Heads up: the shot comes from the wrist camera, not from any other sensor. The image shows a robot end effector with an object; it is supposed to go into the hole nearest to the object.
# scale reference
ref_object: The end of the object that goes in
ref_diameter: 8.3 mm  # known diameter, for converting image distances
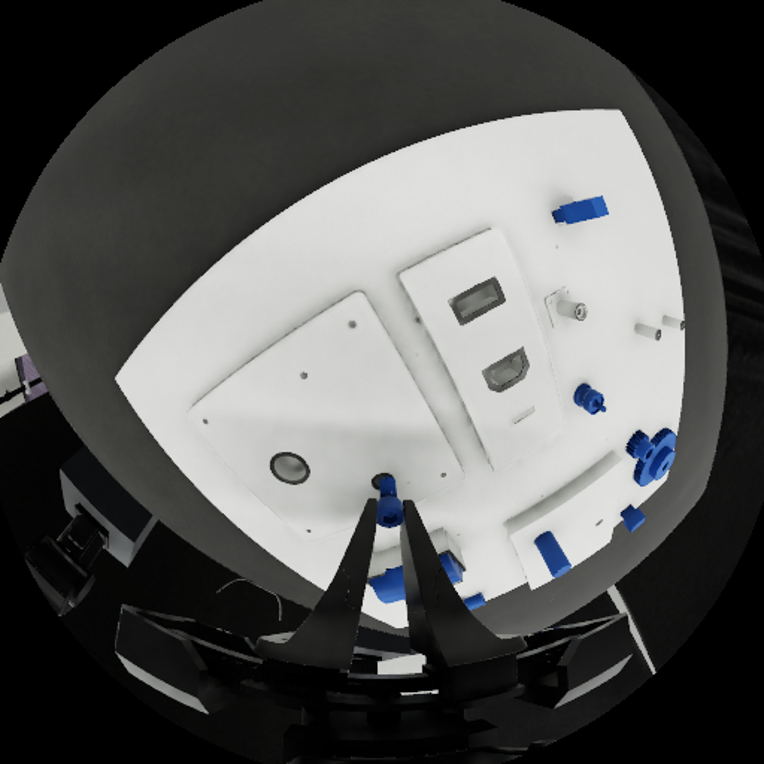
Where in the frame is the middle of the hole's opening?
(383, 482)
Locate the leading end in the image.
(387, 482)
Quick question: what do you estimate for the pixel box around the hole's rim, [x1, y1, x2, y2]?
[374, 476, 391, 488]
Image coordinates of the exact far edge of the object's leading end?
(388, 488)
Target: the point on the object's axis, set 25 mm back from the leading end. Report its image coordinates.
(389, 512)
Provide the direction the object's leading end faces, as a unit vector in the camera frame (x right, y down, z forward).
[-0.03, -0.23, 0.97]
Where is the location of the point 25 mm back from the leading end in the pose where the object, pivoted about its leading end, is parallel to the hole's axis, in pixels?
(391, 517)
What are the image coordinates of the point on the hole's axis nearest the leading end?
(383, 483)
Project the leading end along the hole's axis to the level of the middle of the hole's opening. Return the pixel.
(387, 481)
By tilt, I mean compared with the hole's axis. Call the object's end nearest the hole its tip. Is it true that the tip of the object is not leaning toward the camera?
Yes
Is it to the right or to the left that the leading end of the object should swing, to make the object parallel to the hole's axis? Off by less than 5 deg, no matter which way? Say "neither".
neither
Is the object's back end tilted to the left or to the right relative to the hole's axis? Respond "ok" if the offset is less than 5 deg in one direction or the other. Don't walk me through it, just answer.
ok
